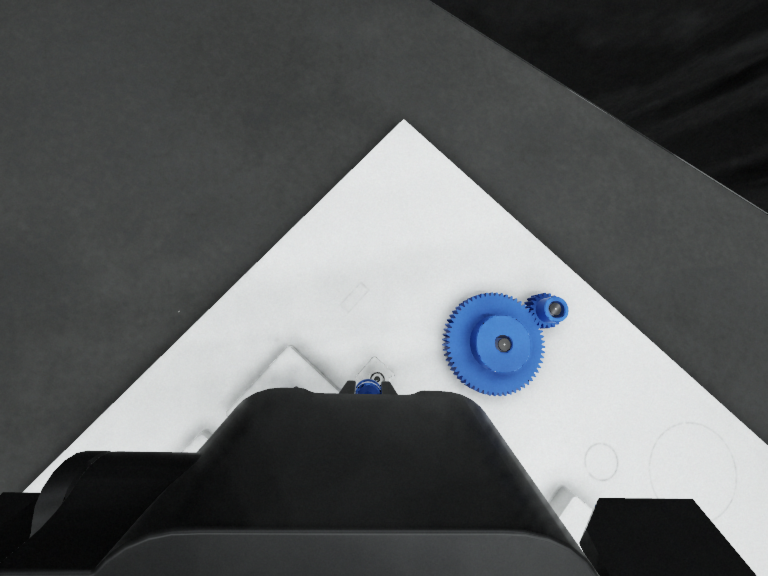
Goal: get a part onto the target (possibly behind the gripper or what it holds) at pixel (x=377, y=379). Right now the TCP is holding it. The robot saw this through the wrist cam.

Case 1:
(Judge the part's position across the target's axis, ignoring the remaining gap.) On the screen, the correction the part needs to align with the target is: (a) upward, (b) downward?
(a) upward

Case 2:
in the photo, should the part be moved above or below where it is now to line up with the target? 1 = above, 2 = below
1

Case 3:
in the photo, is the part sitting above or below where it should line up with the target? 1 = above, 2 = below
2

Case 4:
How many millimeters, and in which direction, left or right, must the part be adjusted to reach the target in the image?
6 mm, right

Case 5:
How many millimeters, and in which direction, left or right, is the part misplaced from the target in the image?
6 mm, left

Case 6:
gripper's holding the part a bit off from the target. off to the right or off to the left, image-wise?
to the left
